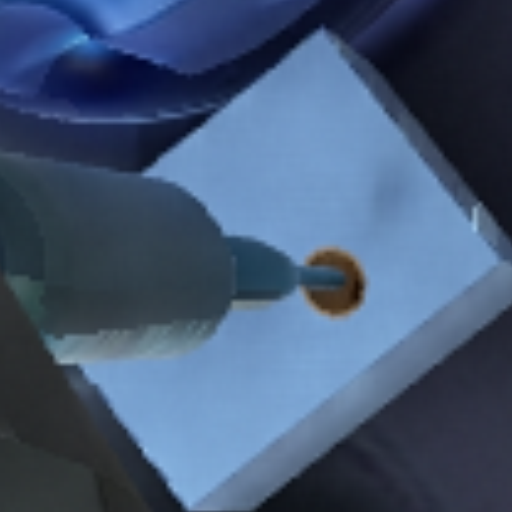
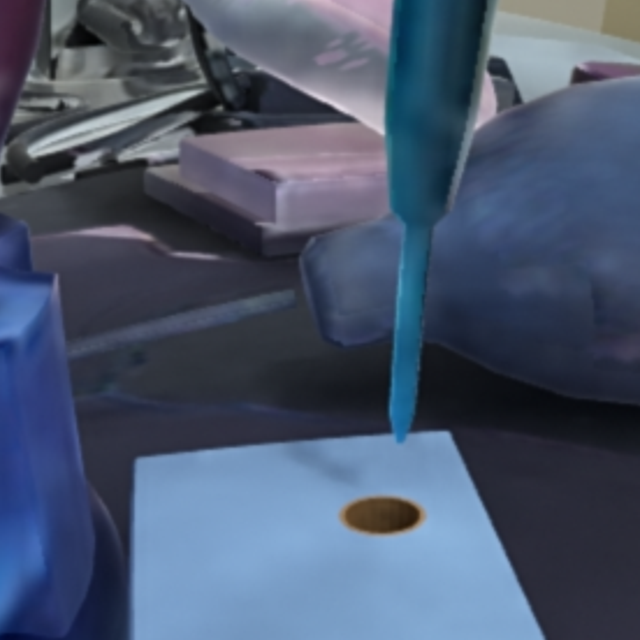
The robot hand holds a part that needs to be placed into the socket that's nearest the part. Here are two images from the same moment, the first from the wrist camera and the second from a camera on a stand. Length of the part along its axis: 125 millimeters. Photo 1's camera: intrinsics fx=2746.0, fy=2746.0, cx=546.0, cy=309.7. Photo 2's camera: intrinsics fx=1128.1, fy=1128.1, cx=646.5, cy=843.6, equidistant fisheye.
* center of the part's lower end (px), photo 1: [344, 279]
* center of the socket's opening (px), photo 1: [333, 282]
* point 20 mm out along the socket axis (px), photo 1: [282, 264]
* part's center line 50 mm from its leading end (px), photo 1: [134, 266]
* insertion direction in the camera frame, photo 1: [0.13, 0.06, 0.99]
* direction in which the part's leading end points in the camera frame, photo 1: [0.22, 0.01, 0.98]
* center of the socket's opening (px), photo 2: [382, 515]
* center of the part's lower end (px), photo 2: [400, 441]
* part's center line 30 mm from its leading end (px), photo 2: [438, 47]
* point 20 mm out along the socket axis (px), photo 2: [395, 264]
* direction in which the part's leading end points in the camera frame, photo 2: [-0.19, 0.59, 0.79]
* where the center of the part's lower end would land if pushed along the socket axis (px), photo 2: [397, 503]
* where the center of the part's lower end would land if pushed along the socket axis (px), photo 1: [356, 283]

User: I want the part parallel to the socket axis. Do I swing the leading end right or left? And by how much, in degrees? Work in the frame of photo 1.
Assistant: left, 5°

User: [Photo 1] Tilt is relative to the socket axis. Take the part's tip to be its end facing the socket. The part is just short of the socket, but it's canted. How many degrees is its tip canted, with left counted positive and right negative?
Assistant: -5°

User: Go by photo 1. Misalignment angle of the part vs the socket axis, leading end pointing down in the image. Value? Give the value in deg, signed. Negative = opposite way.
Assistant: -3

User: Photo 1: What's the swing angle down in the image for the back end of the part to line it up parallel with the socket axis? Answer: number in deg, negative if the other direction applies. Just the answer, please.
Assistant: -3

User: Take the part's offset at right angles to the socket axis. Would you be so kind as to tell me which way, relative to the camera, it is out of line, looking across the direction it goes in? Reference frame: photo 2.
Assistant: Away from the camera

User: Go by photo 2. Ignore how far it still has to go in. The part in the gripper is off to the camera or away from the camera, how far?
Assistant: Away from the camera, 1.8 mm.
